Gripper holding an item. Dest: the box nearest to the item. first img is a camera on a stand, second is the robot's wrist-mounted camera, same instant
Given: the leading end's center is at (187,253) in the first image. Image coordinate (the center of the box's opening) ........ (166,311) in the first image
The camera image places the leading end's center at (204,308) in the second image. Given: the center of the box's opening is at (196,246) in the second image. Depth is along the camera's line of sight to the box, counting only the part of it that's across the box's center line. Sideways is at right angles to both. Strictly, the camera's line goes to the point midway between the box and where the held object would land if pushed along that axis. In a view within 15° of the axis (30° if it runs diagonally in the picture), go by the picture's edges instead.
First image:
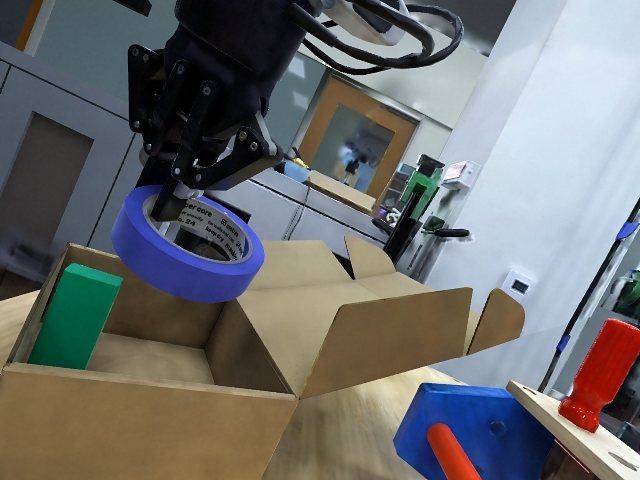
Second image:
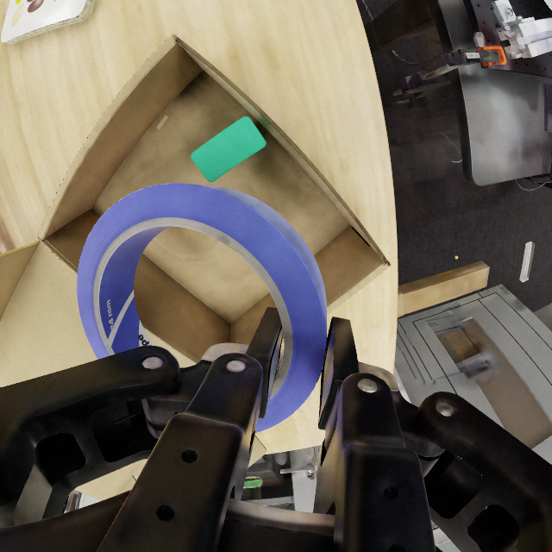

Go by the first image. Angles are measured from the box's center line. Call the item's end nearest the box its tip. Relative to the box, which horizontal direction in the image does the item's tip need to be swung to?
Right
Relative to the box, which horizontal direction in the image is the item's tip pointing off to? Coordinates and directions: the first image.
Left
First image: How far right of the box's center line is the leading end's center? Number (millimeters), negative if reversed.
-2.7
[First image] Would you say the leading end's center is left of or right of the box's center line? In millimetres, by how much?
left, 2.7 mm
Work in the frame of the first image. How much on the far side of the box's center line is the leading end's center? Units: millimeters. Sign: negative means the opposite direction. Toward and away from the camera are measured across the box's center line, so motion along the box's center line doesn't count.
15.1
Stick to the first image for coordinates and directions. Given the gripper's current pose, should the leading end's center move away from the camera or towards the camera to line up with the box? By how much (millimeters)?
towards, 15.1 mm
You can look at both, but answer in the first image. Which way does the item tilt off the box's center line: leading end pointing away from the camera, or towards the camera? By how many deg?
away, 18°
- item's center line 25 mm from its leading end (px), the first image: (201,226)
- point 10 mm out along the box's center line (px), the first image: (171,298)
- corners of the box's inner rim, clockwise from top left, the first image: (66,246), (231,290), (295,394), (8,361)
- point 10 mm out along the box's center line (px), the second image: (193,254)
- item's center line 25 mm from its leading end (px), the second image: (178,334)
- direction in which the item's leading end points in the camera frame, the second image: [0.16, -0.27, 0.95]
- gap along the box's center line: 40.8 mm
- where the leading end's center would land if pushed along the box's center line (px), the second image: (216,265)
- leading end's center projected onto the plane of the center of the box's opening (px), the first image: (166,302)
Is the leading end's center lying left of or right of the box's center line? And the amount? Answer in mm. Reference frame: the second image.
right, 13.8 mm
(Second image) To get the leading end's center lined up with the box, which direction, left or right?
left
